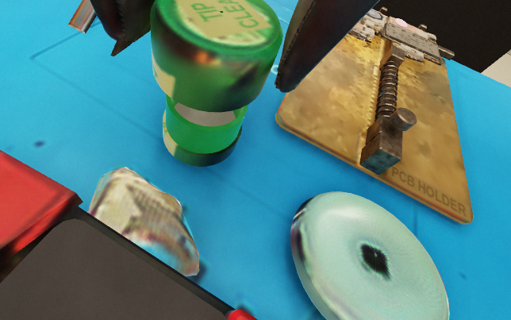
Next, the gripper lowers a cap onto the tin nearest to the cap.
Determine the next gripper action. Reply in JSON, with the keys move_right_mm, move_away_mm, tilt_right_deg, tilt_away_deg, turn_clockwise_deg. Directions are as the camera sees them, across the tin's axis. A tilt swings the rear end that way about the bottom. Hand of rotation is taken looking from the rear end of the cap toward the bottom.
{"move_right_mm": 0.9, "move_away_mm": 3.0, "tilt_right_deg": 0, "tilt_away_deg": 1, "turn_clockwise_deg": 0}

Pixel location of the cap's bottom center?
(211, 66)

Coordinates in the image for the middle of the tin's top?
(208, 95)

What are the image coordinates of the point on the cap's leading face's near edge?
(202, 111)

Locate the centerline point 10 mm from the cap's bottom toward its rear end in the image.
(216, 37)

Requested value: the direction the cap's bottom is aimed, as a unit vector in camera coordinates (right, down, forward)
[-0.23, 0.63, 0.75]

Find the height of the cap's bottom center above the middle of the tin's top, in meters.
0.015 m

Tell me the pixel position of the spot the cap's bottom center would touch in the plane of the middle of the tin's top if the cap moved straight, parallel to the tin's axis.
(204, 102)

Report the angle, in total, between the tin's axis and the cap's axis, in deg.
1 degree

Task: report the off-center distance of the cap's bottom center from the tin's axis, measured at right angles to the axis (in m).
0.003 m
